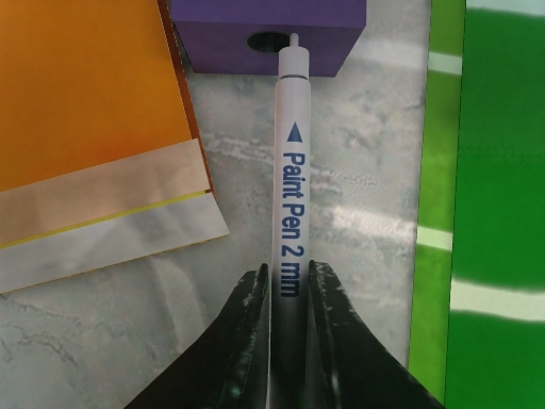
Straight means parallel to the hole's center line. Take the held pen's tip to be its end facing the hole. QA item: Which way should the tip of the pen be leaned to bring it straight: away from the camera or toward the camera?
The tip should be leaned 5° toward the camera.
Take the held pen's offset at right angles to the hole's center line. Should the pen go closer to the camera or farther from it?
Farther
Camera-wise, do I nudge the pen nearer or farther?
farther
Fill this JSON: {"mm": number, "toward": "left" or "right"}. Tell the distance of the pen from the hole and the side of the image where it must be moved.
{"mm": 6.5, "toward": "left"}
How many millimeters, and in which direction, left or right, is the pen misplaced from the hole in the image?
6.5 mm, right
